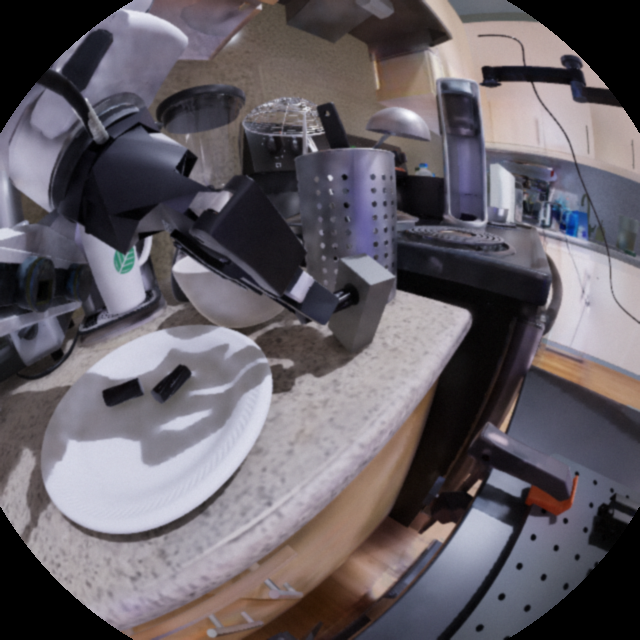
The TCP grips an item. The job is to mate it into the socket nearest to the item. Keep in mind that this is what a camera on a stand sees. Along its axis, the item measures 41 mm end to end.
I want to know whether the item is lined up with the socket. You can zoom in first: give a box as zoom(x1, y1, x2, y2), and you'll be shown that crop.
zoom(280, 240, 390, 350)
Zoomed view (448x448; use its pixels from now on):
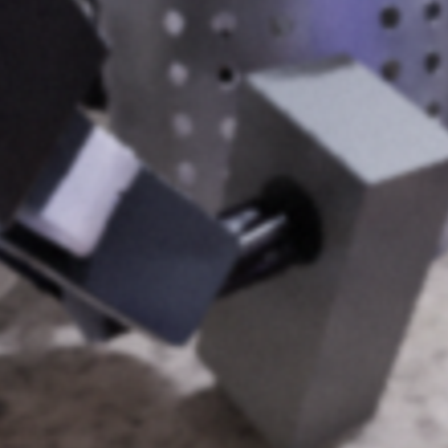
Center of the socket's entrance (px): (290, 221)
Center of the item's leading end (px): (270, 236)
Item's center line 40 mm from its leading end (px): (83, 302)
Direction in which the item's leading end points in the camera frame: [0.84, -0.32, 0.44]
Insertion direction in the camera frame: [0.84, -0.32, 0.44]
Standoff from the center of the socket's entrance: 4 mm
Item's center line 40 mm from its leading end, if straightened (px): (83, 302)
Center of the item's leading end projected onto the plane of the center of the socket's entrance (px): (288, 230)
